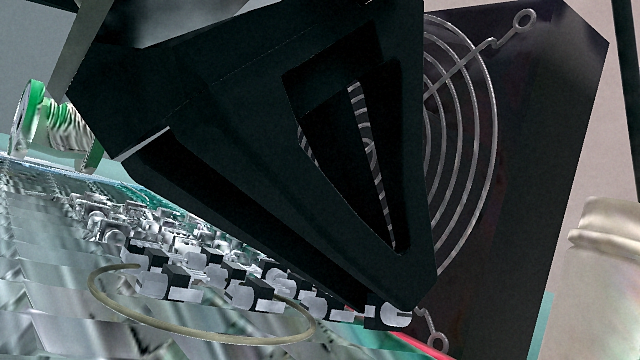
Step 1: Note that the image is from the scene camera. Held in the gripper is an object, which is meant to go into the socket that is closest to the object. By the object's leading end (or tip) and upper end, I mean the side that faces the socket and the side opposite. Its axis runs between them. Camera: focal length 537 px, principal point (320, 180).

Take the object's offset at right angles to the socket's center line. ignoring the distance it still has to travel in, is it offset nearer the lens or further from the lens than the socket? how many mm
further from the lens, 2.5 mm
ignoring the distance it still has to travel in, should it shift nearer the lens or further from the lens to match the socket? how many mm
nearer the lens, 2.5 mm
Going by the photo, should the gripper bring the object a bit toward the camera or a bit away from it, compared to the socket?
A bit toward the camera, 2.5 mm.
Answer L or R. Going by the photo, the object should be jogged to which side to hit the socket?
L
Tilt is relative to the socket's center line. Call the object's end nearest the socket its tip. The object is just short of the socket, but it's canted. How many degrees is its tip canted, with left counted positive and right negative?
-11°
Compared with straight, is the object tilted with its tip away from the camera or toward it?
It's tilted with its tip toward the camera.
